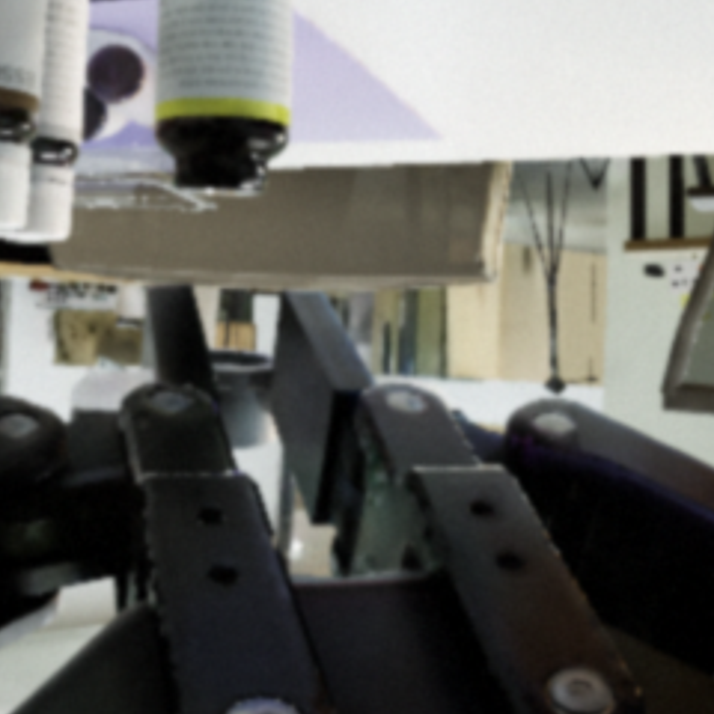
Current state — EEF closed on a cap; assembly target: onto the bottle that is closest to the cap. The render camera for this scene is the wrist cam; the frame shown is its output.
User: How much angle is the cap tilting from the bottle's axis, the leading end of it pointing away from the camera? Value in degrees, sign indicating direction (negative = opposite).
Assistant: -6
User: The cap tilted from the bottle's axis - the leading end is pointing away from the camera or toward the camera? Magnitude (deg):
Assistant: 6 degrees toward
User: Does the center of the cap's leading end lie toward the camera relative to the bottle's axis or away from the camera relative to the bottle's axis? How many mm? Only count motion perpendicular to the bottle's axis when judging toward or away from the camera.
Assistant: Hard to tell from this view: probably between 5.0 mm toward and 16.0 mm away. I'd look again from closer, or from another side.
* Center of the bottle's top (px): [219, 190]
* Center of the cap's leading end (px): [222, 358]
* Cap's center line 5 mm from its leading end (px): [220, 386]
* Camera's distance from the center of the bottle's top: 18.0 cm
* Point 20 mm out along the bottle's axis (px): [215, 307]
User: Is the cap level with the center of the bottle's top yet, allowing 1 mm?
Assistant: No
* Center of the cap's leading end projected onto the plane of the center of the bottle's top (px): [229, 191]
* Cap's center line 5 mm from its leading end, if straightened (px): [221, 386]
